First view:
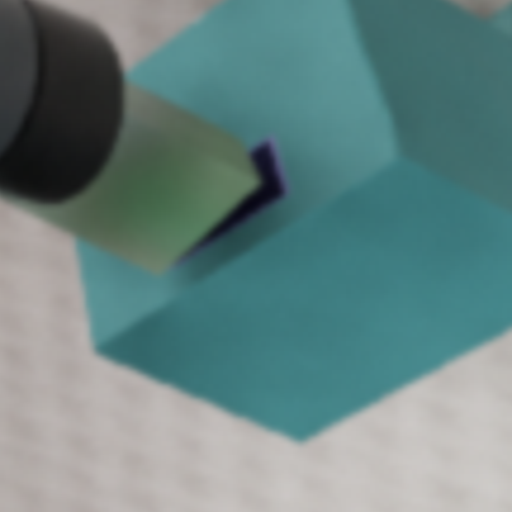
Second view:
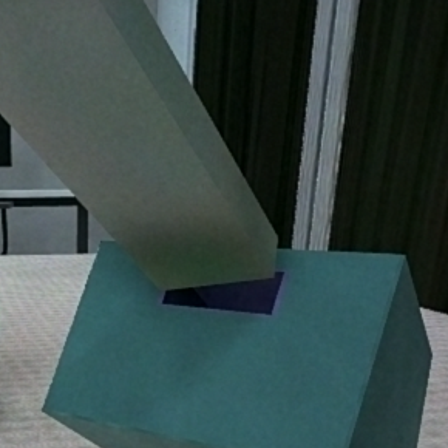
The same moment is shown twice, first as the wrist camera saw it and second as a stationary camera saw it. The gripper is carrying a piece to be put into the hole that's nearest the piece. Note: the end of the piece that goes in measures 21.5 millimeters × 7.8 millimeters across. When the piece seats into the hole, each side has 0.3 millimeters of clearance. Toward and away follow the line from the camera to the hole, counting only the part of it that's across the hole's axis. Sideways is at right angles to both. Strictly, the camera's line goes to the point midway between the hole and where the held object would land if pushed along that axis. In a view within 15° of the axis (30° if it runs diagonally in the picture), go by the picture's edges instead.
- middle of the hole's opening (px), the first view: (220, 203)
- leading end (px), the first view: (200, 208)
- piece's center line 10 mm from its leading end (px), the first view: (149, 182)
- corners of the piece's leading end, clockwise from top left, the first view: (143, 232), (241, 138), (261, 182), (160, 278)
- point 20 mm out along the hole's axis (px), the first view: (117, 152)
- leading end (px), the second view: (217, 265)
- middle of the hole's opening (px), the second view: (220, 288)
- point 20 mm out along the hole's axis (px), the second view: (180, 233)
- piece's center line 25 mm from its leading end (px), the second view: (162, 189)
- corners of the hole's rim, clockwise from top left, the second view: (174, 264), (284, 271), (271, 315), (161, 303)
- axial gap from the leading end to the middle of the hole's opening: 4.5 mm
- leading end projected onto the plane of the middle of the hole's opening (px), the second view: (225, 276)
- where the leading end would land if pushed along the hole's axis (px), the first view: (223, 219)
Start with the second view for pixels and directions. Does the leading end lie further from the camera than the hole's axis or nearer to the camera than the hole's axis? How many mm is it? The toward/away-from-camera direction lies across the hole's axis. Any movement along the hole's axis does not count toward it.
further, 1.5 mm
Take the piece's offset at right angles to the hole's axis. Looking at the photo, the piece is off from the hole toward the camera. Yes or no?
No
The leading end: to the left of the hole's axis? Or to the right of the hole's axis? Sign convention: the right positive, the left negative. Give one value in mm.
1.9
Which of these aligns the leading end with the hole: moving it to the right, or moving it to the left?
left
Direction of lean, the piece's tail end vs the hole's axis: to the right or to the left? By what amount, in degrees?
left, 1°
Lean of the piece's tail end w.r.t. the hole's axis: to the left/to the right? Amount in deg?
left, 1°
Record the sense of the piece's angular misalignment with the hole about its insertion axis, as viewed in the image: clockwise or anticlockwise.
anticlockwise
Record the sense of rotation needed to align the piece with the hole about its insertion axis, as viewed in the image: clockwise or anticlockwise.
clockwise
